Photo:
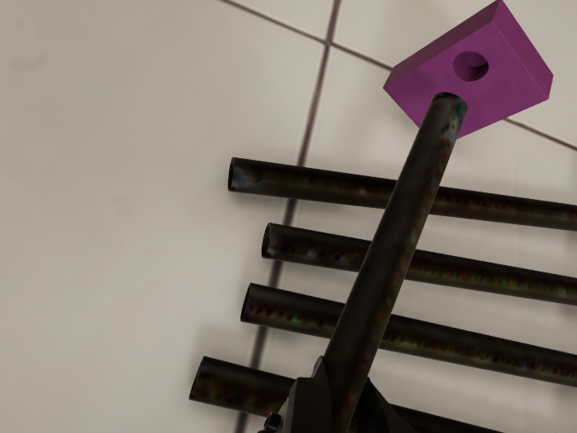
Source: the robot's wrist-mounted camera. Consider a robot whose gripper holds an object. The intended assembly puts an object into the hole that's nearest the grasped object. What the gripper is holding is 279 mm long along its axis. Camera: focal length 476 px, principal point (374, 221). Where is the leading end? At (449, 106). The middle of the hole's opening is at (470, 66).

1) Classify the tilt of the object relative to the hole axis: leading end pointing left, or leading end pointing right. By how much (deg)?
right, 0.6°
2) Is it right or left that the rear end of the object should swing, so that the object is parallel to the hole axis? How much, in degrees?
right, 0.6°
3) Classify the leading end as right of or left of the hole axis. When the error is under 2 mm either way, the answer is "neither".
left
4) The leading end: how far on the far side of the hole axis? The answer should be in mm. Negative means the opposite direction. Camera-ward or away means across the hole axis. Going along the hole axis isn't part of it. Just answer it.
0
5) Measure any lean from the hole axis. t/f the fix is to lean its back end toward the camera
true
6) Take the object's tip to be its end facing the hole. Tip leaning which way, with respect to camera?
Toward the camera.
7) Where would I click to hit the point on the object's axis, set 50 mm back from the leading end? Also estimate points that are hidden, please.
(416, 187)
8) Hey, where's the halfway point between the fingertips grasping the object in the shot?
(341, 370)
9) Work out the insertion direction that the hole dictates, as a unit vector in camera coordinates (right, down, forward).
[0.33, -0.77, 0.55]
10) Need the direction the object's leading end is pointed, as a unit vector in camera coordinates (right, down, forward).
[0.36, -0.83, 0.43]
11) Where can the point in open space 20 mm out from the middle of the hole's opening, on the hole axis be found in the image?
(461, 90)
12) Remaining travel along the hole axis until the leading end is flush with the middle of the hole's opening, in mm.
35 mm
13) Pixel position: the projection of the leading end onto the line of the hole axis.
(455, 108)
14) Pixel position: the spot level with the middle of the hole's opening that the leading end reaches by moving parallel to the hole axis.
(465, 64)
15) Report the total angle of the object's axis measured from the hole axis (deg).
7.9°
